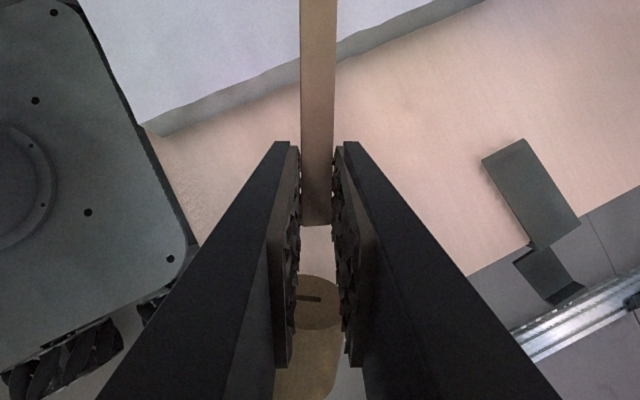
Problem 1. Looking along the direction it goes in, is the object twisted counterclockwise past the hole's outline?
Yes.
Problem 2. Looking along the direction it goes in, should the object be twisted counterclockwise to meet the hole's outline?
No.
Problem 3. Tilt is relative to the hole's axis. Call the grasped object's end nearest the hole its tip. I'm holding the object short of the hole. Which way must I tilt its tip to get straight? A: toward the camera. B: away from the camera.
A
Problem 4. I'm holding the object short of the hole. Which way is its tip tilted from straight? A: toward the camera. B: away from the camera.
B
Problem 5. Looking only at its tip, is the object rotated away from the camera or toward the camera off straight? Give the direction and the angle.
Away from the camera, 2°
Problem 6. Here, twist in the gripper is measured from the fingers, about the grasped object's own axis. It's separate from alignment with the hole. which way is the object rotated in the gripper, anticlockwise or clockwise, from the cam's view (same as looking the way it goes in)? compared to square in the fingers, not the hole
anticlockwise
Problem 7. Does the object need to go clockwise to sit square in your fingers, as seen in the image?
Yes
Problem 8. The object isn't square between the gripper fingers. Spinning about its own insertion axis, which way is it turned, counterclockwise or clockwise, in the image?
counterclockwise
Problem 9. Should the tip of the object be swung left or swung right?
It should be swung left.
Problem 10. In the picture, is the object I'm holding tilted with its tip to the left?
No
